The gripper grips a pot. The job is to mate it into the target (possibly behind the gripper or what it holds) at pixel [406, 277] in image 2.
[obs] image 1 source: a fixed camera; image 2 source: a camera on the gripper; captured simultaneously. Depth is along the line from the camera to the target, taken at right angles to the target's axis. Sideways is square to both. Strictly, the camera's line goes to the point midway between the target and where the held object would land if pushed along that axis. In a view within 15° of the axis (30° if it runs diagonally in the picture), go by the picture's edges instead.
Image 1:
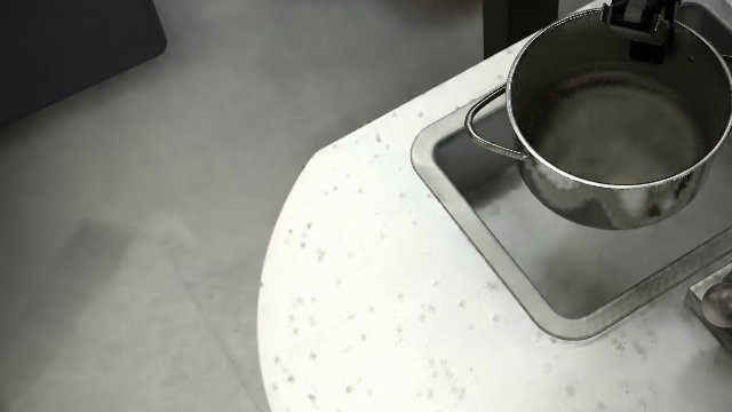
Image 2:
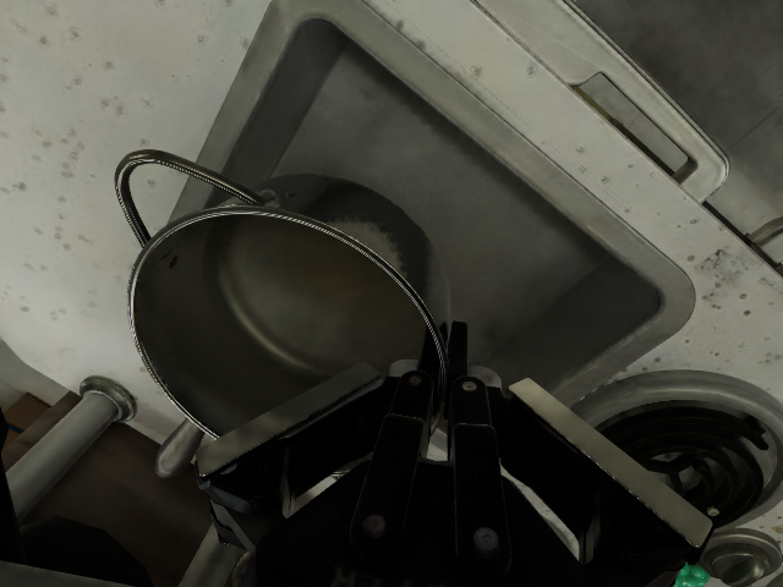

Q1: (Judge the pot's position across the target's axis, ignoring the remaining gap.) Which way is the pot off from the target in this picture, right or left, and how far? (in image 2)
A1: Left, 33.3 mm
